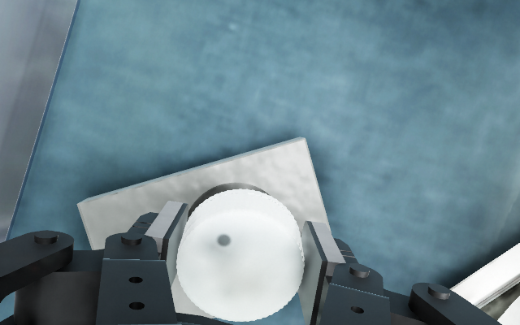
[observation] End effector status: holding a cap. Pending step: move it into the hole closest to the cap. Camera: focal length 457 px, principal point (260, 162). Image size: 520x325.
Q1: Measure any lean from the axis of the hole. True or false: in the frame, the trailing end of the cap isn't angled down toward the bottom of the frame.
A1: False

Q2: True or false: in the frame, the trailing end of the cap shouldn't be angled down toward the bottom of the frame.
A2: True

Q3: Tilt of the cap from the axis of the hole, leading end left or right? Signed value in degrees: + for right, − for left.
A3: 4

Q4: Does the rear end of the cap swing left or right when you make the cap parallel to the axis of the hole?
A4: Right

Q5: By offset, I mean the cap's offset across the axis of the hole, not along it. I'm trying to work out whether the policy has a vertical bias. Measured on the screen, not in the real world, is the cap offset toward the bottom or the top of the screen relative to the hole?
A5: Top

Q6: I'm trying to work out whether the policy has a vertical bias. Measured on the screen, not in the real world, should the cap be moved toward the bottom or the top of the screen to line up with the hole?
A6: Bottom
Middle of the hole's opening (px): (235, 234)
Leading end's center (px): (241, 242)
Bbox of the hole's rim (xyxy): [183, 182, 287, 284]
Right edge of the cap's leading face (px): (300, 243)
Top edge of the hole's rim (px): (235, 182)
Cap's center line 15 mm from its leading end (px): (240, 265)
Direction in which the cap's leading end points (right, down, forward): [-0.01, -0.32, 0.95]
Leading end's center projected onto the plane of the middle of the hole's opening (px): (240, 227)
